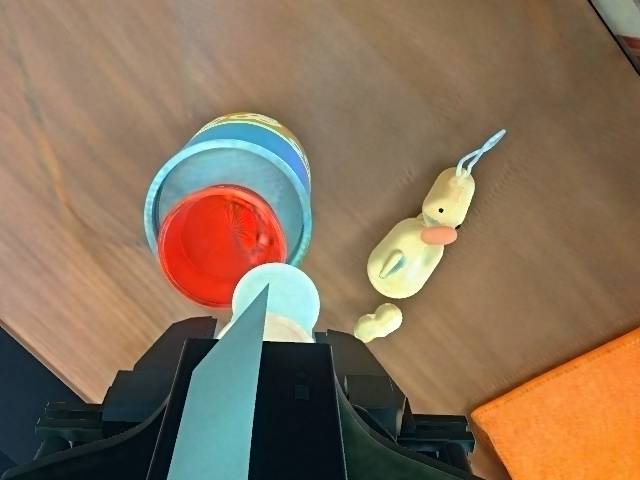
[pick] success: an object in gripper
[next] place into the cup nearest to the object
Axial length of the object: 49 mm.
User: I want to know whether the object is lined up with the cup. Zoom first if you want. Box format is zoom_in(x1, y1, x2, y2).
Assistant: zoom_in(130, 140, 470, 480)
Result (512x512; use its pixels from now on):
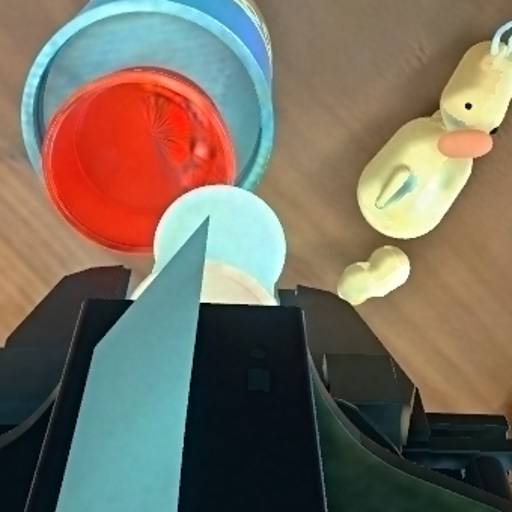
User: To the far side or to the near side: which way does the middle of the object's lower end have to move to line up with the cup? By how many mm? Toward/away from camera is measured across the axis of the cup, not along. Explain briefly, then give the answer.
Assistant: Leading end at [220, 246], cup at [138, 167]
Gap along the axis ≈ 25.8 mm
Pushed straight in, it lands at [225, 204]
Its miss has a component of 15.9 px to the far side
Scale that way ≈ 3.79 px/mm
Offset = 15.9 / 3.79 = 4.2 mm
Final answer: 4.2 mm to the near side
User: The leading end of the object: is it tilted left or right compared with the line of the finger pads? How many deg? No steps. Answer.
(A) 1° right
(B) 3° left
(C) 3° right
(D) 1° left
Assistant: C
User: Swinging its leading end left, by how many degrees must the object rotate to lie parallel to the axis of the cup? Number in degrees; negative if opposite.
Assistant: 2
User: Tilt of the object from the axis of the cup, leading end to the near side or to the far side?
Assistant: Far side
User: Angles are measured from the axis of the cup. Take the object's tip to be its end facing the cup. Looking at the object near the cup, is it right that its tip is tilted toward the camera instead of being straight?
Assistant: No
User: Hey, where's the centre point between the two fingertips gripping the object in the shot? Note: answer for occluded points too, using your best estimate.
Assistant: [204, 310]
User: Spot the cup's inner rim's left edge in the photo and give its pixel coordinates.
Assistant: [51, 147]
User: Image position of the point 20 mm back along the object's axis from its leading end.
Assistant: [213, 279]
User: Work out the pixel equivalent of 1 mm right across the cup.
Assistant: 4.1
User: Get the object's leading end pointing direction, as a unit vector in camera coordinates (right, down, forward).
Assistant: [0.00, -0.24, 0.97]
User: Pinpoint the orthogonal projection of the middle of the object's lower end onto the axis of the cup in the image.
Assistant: [123, 206]
